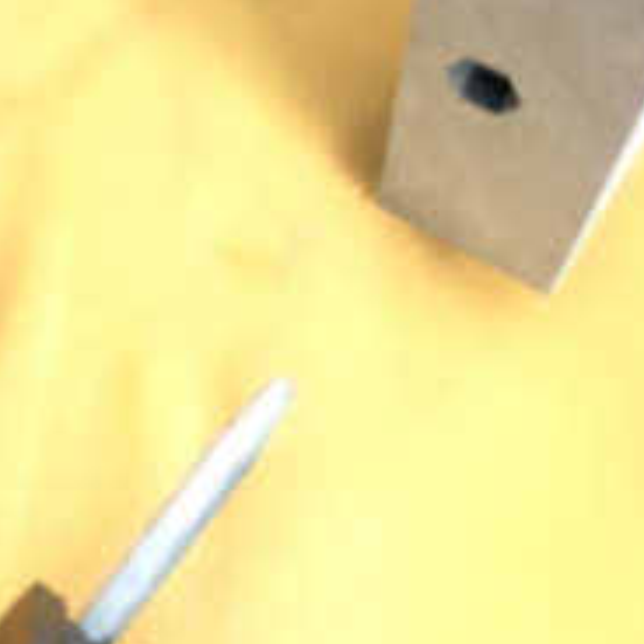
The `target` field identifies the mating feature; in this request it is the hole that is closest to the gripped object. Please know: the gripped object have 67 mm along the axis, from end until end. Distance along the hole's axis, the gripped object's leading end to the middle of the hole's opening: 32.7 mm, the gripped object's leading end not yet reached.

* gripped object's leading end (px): (285, 382)
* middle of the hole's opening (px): (482, 87)
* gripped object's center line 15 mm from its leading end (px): (188, 508)
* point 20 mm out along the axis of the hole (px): (375, 256)
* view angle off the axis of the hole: 62°
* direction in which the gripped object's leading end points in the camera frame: [0.61, -0.79, 0.02]
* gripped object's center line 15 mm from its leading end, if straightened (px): (201, 515)
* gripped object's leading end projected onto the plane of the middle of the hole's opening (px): (456, 112)
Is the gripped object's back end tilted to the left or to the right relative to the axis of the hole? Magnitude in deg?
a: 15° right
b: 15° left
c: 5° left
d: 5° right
c
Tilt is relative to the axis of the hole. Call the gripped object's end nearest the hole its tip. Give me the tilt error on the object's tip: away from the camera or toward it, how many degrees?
Toward the camera, 11°
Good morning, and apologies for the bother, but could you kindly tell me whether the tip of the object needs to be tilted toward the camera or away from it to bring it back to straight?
Away
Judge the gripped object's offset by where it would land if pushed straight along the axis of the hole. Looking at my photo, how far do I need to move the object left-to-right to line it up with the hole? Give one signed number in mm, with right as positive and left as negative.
+0.8 mm
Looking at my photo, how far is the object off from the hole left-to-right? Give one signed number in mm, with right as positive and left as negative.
-0.8 mm
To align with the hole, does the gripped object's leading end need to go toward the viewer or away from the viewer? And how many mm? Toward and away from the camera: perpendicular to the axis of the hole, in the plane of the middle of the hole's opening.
7.3 mm toward
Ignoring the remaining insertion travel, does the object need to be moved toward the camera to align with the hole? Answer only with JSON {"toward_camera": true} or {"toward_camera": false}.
{"toward_camera": true}
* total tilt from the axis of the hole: 12°
